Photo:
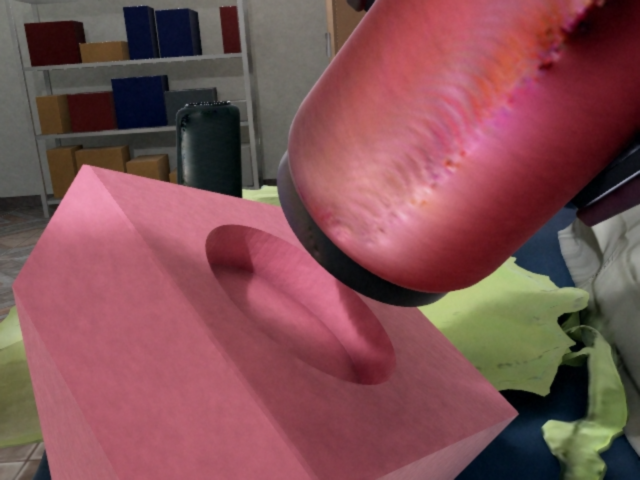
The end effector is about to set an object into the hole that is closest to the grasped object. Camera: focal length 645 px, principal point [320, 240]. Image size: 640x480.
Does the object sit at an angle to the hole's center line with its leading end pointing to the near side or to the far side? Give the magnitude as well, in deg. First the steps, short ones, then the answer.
If it were straight, the object would be seen about 77° from end-on
It's seen about 53° from end-on
Its tail end leans 77 - 53 = 24° to the near side, so its leading end points to the far side
=> Far side, 24°
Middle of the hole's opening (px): [304, 298]
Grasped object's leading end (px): [372, 215]
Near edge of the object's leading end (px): [325, 271]
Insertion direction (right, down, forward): [-0.58, 0.76, 0.30]
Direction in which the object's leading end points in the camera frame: [-0.48, 0.58, 0.66]
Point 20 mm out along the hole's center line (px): [351, 237]
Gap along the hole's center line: 27.3 mm
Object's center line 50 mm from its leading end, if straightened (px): [511, 37]
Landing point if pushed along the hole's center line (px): [307, 297]
